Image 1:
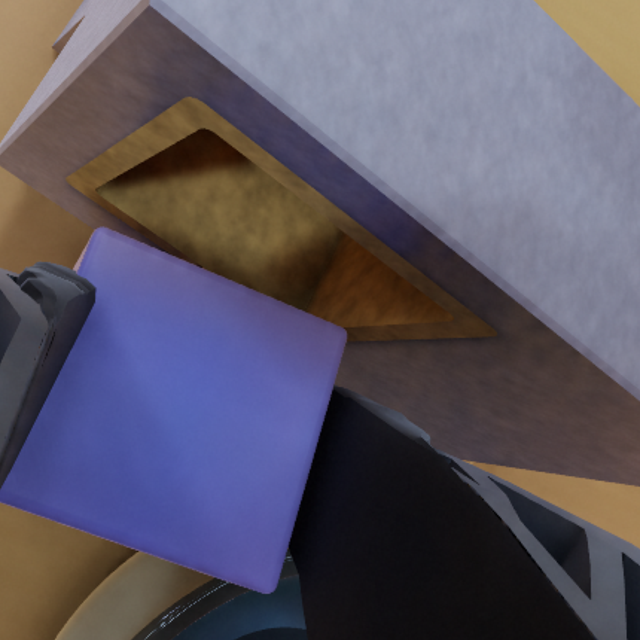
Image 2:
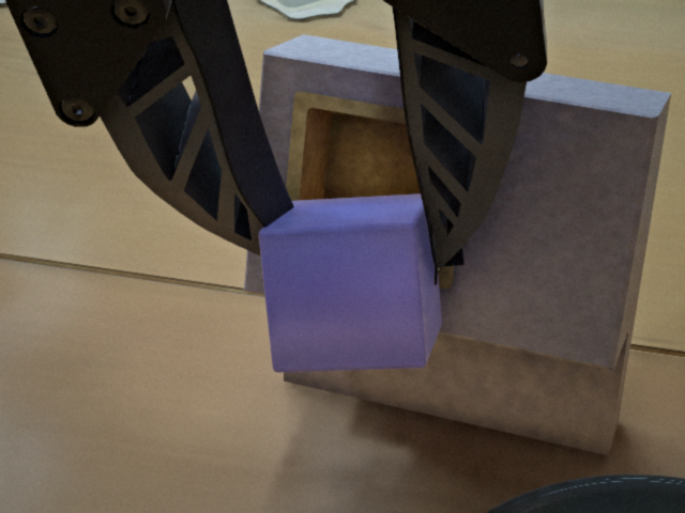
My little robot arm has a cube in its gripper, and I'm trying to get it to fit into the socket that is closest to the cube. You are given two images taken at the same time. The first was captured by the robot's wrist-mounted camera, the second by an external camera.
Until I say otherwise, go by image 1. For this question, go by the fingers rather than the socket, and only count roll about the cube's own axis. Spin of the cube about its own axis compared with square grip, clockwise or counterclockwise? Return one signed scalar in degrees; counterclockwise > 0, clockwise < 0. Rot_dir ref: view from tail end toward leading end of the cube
-1
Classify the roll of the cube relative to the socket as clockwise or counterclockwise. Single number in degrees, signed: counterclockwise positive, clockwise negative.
12
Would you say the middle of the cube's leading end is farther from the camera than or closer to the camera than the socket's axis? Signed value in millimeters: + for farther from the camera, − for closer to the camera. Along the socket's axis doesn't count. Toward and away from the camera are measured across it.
14
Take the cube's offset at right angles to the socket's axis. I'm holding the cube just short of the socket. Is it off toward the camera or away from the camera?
It's off away from the camera.
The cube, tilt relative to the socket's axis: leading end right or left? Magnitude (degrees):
9 deg left
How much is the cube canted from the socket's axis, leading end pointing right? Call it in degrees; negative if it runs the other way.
-9
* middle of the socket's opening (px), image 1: [259, 249]
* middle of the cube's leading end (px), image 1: [193, 304]
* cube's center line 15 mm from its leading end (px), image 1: [152, 422]
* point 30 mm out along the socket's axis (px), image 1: [124, 508]
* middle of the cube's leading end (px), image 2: [366, 262]
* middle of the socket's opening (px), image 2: [373, 190]
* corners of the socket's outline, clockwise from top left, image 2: [307, 106], [456, 132], [438, 273], [294, 244]
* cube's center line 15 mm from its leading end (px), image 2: [354, 281]
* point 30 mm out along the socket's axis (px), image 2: [326, 229]
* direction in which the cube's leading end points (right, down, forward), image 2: [0.18, -0.24, 0.96]
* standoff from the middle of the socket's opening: 5 mm
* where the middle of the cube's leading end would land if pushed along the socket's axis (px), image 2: [373, 256]
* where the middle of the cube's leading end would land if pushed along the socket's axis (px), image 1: [211, 270]
